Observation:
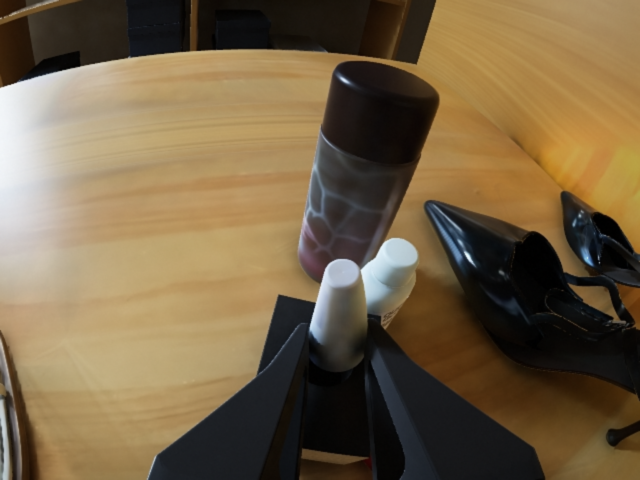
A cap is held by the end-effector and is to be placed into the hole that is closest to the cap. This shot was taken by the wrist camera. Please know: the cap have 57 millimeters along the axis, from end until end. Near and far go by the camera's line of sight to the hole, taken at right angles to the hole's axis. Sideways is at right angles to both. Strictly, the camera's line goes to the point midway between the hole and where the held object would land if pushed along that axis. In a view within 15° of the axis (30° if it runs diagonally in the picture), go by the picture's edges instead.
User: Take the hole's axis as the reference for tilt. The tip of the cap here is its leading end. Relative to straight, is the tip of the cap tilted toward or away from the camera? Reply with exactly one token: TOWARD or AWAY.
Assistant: AWAY
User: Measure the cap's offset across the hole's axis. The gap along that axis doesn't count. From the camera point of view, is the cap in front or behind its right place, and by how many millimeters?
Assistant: Behind, 6.0 mm
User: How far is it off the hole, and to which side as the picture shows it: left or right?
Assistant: 1.8 mm to the right
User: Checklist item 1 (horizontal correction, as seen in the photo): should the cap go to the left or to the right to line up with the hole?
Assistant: Left
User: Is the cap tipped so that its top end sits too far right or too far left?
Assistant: left
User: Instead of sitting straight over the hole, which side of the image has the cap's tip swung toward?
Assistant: Right
